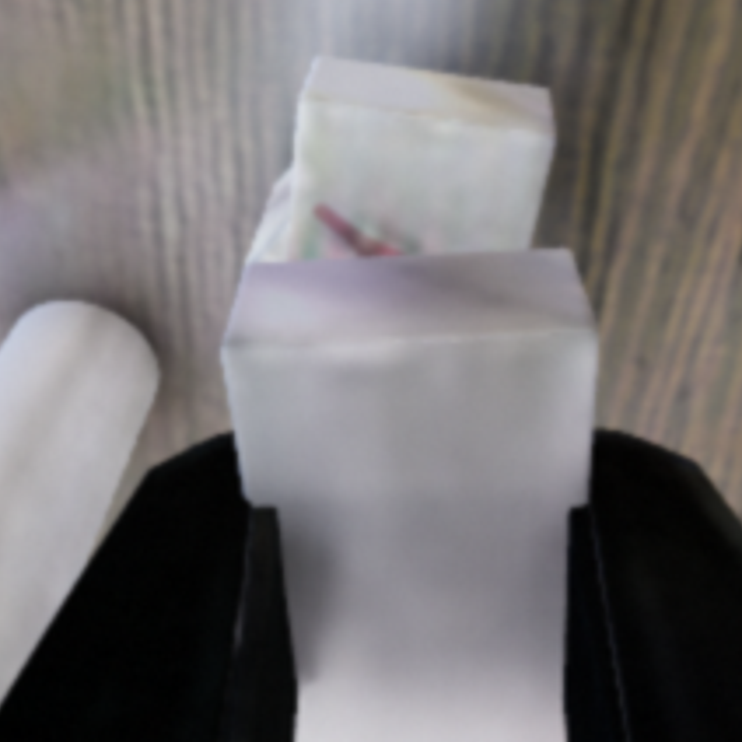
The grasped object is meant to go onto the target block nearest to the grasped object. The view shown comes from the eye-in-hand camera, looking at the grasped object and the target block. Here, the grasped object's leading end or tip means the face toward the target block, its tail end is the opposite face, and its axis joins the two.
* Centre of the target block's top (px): (393, 336)
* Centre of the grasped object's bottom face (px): (417, 509)
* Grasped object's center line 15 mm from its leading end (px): (420, 616)
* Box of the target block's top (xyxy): [265, 98, 564, 516]
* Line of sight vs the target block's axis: 35 degrees
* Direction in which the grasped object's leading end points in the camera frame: [0.04, -0.52, 0.85]
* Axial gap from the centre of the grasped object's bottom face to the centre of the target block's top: 29.0 mm
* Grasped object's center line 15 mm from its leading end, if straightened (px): (409, 625)
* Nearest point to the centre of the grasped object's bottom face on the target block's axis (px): (374, 497)
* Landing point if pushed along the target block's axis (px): (428, 347)
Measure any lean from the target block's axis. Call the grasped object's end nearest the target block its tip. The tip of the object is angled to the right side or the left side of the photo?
It is angled to the left side.
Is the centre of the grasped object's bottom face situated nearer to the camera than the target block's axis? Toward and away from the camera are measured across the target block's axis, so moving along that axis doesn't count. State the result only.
No
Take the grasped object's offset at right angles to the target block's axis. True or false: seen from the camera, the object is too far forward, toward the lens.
False
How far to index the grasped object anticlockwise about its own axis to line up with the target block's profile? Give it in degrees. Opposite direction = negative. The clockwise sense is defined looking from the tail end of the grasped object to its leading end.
-11
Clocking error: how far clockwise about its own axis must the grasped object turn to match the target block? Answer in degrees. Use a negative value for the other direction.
+11
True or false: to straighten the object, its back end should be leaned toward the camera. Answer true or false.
false
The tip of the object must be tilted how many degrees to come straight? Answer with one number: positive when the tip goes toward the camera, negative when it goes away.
+5°
